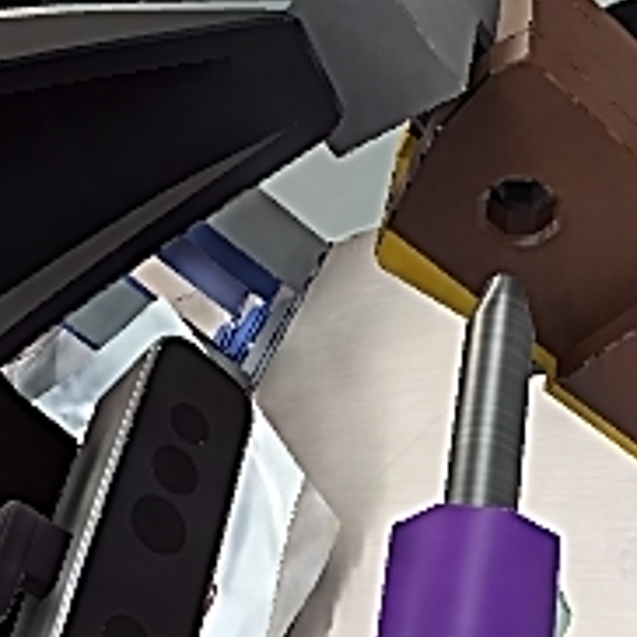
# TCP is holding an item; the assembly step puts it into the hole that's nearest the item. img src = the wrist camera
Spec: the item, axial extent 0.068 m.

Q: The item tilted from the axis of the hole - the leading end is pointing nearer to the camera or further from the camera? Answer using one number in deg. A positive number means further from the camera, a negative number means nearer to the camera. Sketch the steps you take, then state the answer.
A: Leading end at x=505, y=284
30 mm back along its center line: x=477, y=543
If it were straight, that would be at x=485, y=511
The difference has a component of 37.7 px further from the camera
At about 6.9 px/mm, that's 37.7 / 6.9 = 5.5 mm
Its tail end leans asin(5.5 / 30) = 11° that way, so its leading end points nearer to the camera
Final answer: -11
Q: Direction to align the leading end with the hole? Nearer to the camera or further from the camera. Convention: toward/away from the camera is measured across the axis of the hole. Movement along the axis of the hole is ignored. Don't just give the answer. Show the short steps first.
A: Leading end at x=505, y=284, hole at x=519, y=211
Gap along the axis ≈ 6.6 mm
Pushed straight in, it lands at x=509, y=243
Its miss has a component of 32.9 px further from the camera
Scale that way ≈ 7.35 px/mm
Offset = 32.9 / 7.35 = 4.5 mm
Final answer: Nearer
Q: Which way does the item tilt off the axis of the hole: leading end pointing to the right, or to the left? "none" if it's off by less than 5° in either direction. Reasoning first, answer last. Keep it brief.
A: Leading end at x=505, y=284
30 mm back along its center line: x=477, y=543
If it were straight, that would be at x=485, y=511
The difference has a component of 6.2 px to the left
At about 11.28 px/mm, that's 6.2 / 11.28 = 0.5 mm
Its tail end leans asin(0.5 / 30) = 1° that way, so its leading end points to the right
Final answer: none
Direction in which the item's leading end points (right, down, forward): [0.02, -0.79, 0.61]
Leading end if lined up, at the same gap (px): x=516, y=251
